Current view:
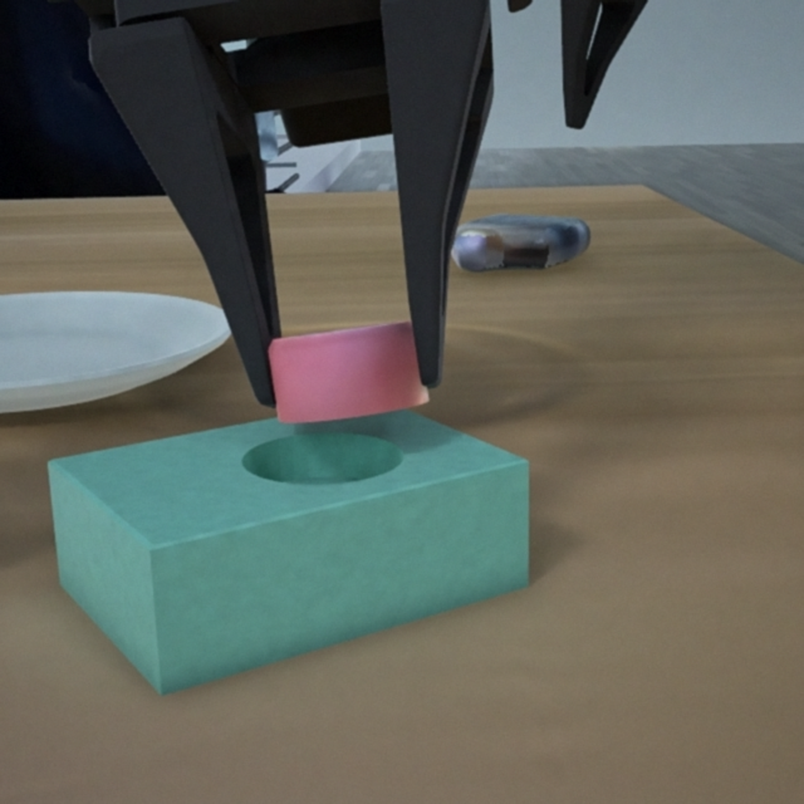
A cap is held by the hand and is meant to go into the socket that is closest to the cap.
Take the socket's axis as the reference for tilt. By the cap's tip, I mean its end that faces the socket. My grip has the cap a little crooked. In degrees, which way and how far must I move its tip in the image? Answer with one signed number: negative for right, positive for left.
6°

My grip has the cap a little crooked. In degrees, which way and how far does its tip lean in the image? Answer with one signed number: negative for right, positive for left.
-6°

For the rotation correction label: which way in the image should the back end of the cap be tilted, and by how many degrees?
Right, 6°

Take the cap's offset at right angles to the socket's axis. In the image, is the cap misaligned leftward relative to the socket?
No

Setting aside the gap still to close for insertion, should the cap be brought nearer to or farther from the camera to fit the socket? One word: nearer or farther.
nearer

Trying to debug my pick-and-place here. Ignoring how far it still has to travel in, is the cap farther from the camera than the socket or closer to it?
Farther

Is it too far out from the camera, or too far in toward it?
Too far out from the camera, 5.8 mm.

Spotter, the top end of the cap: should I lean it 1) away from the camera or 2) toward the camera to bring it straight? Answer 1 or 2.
2

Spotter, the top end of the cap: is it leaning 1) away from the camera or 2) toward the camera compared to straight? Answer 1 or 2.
1

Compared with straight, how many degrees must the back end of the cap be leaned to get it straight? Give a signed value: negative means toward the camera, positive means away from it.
-11°
